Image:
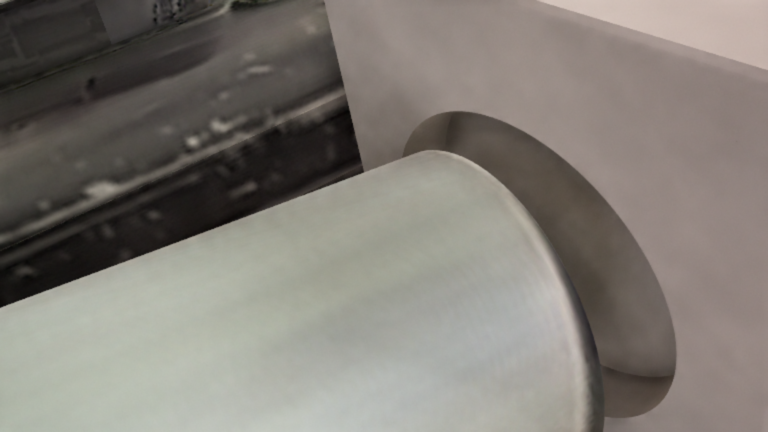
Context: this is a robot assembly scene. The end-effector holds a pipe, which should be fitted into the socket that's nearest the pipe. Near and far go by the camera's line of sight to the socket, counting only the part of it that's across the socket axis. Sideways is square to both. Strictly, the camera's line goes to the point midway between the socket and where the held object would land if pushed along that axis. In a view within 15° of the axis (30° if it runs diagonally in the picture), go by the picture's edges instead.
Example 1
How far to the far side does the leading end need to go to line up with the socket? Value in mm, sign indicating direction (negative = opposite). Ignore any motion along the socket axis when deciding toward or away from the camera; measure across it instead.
-6.3

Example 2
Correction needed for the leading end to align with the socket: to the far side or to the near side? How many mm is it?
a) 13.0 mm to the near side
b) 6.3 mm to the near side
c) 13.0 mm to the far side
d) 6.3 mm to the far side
b

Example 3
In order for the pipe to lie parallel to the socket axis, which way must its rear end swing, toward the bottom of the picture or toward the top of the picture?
Down

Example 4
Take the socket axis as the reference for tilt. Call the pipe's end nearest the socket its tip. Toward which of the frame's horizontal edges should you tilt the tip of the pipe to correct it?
Toward the top edge

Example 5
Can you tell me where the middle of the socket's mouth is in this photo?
[519, 271]

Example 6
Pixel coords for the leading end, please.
[477, 318]

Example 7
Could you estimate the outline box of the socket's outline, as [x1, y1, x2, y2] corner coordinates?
[400, 111, 676, 417]

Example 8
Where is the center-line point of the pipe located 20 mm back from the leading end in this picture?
[399, 357]

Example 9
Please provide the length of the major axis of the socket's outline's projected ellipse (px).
367

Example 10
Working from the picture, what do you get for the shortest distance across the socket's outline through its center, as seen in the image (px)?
185

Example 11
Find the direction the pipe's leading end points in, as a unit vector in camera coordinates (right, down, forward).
[0.84, -0.34, 0.43]

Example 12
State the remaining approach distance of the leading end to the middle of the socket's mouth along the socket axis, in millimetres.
11.5 mm

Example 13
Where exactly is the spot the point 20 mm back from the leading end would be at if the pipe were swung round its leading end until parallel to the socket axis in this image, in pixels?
[407, 375]

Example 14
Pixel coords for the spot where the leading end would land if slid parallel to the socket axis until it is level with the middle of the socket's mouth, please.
[514, 287]
